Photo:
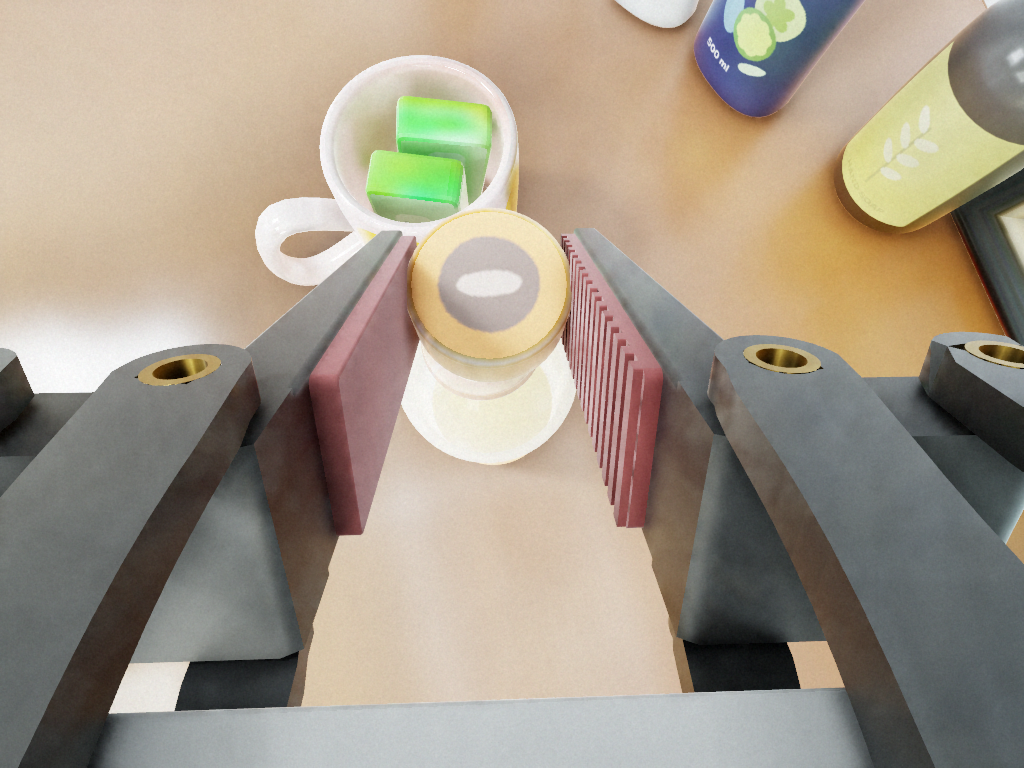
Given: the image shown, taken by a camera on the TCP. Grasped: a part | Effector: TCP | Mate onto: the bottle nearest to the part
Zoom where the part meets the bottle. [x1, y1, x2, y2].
[350, 140, 640, 430]
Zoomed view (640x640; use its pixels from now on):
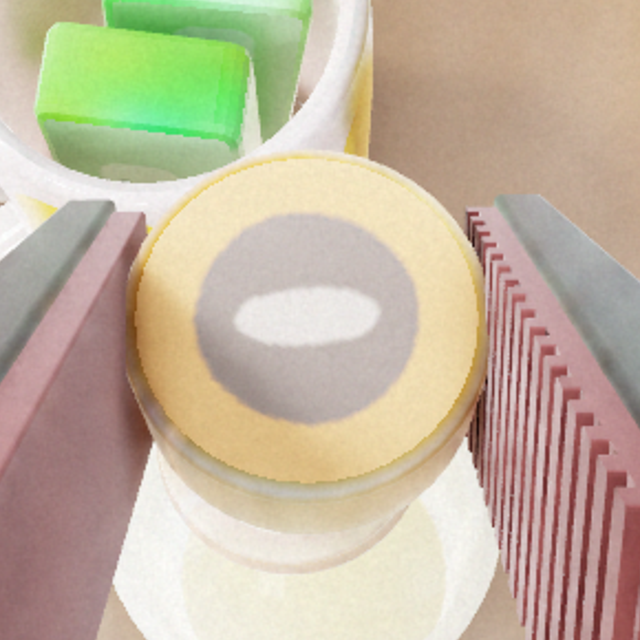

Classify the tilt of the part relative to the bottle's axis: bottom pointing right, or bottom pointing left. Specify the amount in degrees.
Left, 1 degree

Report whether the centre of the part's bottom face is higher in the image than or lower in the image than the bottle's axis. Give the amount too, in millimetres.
Lower, 3.0 mm

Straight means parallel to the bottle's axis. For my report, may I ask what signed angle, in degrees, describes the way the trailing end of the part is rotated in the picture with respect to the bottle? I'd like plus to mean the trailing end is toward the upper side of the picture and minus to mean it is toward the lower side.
+2°

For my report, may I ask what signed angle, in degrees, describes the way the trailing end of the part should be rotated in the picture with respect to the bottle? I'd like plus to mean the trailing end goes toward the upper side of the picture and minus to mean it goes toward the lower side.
-2°

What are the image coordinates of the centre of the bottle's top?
(289, 430)

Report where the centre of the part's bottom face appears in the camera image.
(309, 369)

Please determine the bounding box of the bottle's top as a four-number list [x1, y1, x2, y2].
[157, 304, 422, 562]

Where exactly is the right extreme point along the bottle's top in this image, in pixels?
(423, 431)

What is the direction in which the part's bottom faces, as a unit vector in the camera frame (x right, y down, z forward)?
[-0.03, 0.20, 0.98]

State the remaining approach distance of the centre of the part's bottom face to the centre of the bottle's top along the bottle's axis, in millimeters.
Hard to tell when looking along the axis: roughly 25 to 41 mm. A look from the side would settle it.

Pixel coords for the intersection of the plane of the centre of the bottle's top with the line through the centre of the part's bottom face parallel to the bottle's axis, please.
(316, 454)
